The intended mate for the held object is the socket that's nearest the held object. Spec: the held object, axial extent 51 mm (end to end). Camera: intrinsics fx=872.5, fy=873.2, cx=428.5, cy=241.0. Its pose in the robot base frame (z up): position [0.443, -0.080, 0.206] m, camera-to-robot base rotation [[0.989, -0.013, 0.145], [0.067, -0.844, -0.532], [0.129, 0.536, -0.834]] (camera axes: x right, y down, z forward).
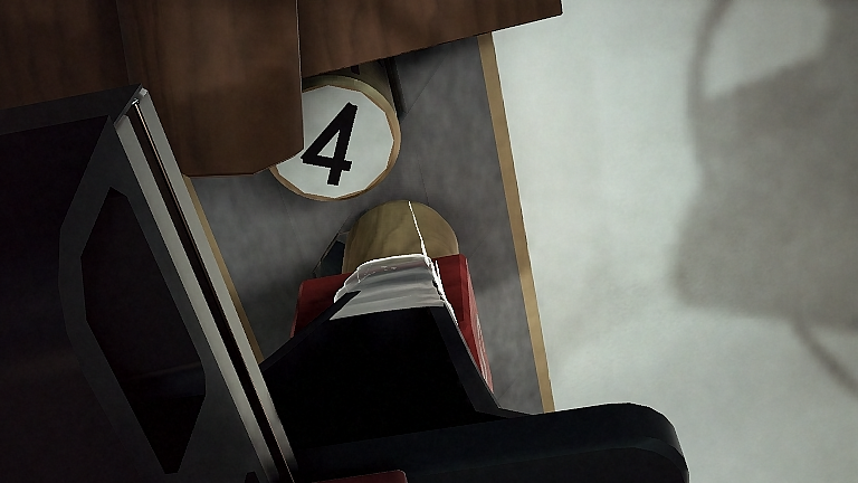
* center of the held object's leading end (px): (402, 241)
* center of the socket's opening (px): (379, 280)
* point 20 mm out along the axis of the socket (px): (387, 336)
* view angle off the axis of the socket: 35.4°
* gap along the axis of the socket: 2.3 mm
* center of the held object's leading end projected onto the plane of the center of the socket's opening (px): (401, 236)
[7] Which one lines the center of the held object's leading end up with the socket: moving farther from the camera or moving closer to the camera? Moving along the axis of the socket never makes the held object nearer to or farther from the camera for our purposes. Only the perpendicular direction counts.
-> farther
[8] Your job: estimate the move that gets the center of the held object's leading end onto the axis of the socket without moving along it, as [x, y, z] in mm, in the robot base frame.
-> [-4.2, -11.6, 0.0]
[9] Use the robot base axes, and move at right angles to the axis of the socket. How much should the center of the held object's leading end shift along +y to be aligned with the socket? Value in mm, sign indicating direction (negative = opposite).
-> -11.6
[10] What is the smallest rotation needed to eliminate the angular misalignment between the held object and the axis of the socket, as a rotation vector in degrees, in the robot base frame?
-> [0, 7, 0]
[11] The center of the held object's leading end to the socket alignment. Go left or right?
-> left
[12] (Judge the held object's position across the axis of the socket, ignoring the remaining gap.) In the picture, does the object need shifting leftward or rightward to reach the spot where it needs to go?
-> It needs shifting leftward.
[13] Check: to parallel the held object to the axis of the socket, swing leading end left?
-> yes
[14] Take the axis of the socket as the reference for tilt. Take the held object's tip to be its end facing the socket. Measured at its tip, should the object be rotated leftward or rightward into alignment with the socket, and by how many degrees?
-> Leftward, 6.9°
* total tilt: 6.9°
